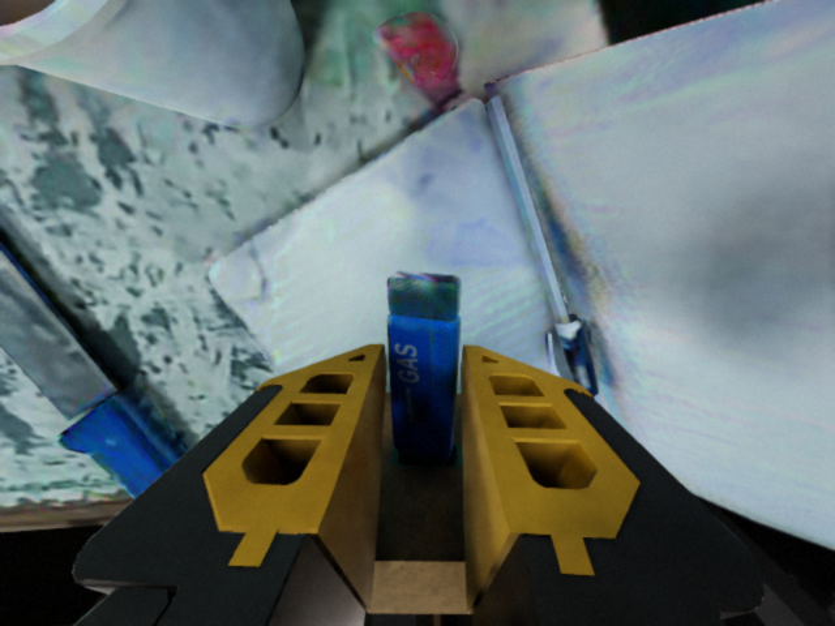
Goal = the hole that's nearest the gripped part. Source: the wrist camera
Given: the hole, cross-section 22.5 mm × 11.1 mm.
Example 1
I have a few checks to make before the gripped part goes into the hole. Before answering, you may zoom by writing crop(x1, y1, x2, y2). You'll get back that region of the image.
crop(310, 270, 570, 530)
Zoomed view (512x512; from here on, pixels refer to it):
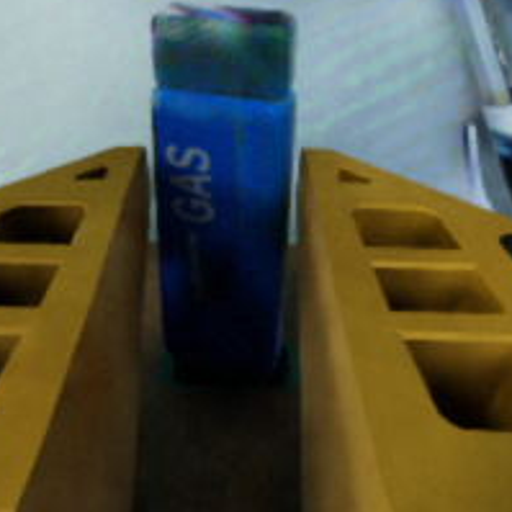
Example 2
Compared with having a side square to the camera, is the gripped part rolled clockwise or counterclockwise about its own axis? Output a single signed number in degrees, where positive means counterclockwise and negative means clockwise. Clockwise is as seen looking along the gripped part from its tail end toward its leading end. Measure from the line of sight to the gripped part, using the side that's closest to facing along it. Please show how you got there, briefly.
Across its leading end, its midline runs from [170, 339] to [275, 366]
Square to the camera, that would run from [166, 351] to [276, 353]
So it's rolled about 16° clockwise
Final answer: -16
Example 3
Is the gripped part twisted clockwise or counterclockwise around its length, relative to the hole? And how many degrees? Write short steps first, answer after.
Across its leading end, its midline runs from [170, 339] to [275, 366]
Matched to the hole, that would run from [166, 352] to [276, 352]
So it's rolled about 18° clockwise
Final answer: 18° clockwise
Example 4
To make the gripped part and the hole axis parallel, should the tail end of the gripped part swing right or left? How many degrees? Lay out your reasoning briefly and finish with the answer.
Leading end at [221, 352]
50 mm back along its center line: [223, 116]
If it were straight, that would be at [229, 105]
The difference has a component of 4.9 px left
At about 6.39 px/mm, that's 4.9 / 6.39 = 0.8 mm
Its tail end leans asin(0.8 / 50) = 1° that way, so its leading end points right
Final answer: 1° right
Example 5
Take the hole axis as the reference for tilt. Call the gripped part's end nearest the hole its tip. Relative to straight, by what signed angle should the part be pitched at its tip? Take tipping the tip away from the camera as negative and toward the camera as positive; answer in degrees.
+5°
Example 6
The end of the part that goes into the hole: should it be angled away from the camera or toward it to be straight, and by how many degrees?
Toward the camera, 5°
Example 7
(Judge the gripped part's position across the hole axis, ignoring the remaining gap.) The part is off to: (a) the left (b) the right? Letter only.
a
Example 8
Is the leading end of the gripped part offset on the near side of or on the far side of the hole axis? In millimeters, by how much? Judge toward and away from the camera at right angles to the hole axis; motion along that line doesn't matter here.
0.2 mm to the far side
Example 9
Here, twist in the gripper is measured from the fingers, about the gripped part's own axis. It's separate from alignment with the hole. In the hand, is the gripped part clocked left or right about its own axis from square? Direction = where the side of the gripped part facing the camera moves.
Left
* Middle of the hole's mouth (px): [230, 362]
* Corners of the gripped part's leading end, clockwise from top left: [178, 321], [280, 346], [270, 388], [161, 358]
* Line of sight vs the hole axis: 45°
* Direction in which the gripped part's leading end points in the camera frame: [0.00, 0.91, 0.41]
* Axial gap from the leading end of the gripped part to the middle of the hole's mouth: 1.9 mm
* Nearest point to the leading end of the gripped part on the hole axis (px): [230, 354]
